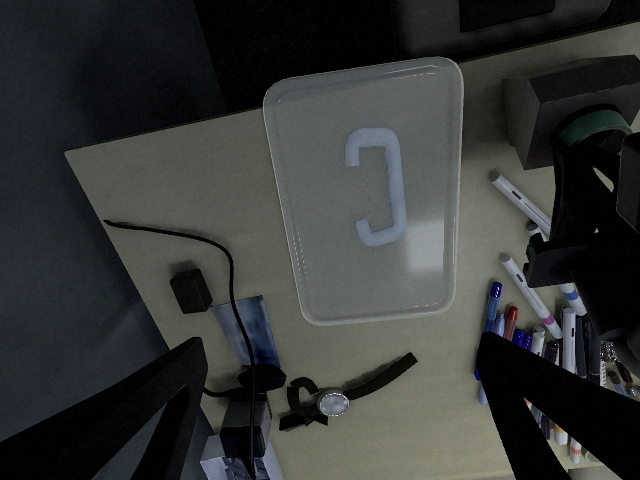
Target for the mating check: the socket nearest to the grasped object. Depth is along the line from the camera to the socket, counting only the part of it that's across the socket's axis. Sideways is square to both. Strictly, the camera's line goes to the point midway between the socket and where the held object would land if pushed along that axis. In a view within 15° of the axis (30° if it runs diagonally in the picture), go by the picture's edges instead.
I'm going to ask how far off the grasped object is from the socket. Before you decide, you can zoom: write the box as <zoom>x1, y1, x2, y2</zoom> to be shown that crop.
<zoom>510, 50, 640, 180</zoom>
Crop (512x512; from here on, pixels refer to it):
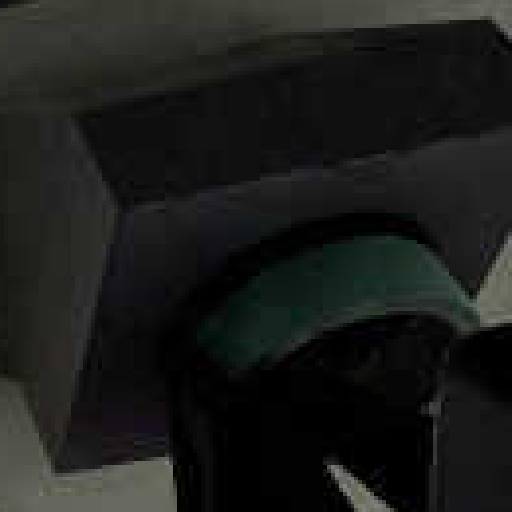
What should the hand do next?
Shift the grasped object 2.5 mm nearer to the camera. Then slide it straight in.
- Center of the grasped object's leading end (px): (305, 331)
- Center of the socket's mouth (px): (291, 315)
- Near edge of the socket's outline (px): (250, 244)
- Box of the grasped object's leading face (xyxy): [177, 235, 443, 415]
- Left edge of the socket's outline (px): (162, 381)
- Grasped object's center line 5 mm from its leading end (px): (315, 349)
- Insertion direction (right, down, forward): [0.04, -0.83, 0.55]
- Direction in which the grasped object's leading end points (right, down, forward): [0.02, -0.83, 0.55]
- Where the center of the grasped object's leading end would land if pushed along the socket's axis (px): (298, 321)
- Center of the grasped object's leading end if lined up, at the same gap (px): (298, 326)
